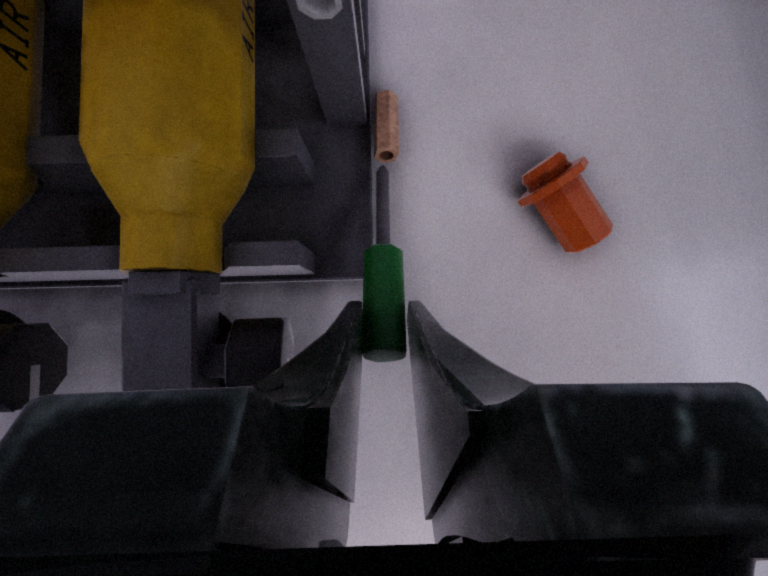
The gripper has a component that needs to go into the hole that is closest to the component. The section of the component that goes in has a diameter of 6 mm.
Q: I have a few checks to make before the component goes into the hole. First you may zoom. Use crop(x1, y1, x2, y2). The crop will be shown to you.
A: crop(340, 130, 440, 230)
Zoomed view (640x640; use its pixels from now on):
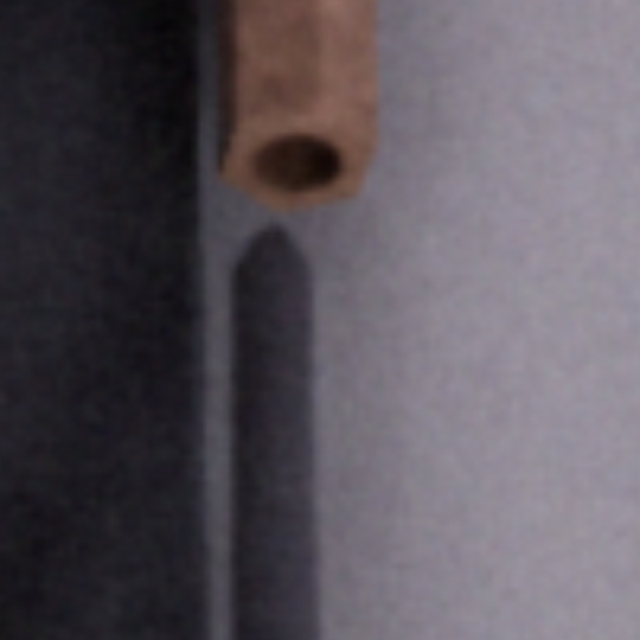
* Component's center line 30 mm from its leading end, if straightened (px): (274, 598)
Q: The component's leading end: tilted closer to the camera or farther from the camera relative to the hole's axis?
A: Farther
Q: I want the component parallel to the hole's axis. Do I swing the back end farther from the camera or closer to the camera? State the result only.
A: Farther
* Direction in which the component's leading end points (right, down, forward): [-0.01, -0.88, 0.47]
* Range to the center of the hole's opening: 19.3 cm
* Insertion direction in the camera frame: [-0.01, -0.95, 0.30]
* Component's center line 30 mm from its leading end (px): (275, 554)
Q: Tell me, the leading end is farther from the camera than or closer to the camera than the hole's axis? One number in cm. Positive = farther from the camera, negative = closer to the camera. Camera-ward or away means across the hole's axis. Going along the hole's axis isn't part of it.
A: 0.2
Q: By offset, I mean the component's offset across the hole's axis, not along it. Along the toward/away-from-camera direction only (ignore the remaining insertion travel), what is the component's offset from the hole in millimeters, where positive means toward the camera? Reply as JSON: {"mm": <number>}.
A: {"mm": -2}
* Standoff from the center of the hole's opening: 0.5 cm
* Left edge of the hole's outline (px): (252, 164)
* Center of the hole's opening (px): (297, 163)
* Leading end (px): (272, 236)
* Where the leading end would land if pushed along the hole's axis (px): (272, 179)
